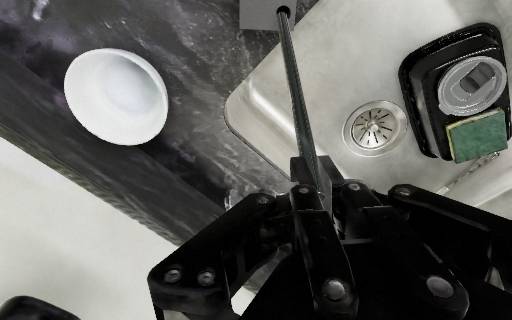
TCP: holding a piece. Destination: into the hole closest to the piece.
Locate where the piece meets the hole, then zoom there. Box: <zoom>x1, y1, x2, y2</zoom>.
<zoom>230, 0, 330, 100</zoom>
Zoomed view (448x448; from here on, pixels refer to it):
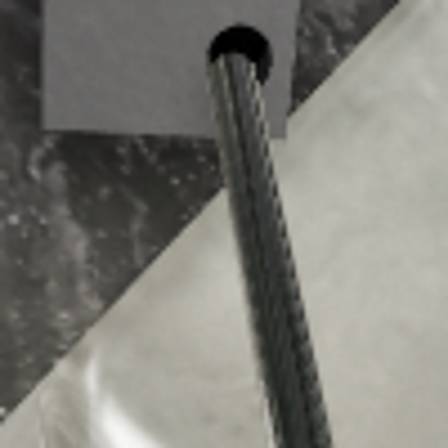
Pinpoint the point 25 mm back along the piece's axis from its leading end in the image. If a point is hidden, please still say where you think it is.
[241, 131]
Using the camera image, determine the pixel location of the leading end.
[231, 76]
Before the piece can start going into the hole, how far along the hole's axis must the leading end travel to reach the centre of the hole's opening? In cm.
Hard to tell from nearly end-on: roughly 0 to 2.7 cm. A look from the side would help.
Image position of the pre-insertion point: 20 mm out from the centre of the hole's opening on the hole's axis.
[241, 73]
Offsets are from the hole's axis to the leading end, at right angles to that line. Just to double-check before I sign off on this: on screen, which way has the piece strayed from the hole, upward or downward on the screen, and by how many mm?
Downward, 3 mm
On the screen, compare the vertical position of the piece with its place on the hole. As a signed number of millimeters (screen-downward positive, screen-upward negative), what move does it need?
-3 mm
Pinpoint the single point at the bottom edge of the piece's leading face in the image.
[229, 100]
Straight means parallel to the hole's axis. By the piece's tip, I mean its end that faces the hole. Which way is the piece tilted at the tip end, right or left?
Left
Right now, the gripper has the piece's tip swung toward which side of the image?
Left
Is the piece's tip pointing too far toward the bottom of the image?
No
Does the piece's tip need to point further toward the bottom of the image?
Yes
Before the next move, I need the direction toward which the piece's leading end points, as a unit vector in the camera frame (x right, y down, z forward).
[-0.03, -0.75, 0.66]
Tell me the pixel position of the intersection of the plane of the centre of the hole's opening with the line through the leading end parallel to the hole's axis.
[230, 74]
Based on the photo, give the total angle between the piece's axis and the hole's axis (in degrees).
17
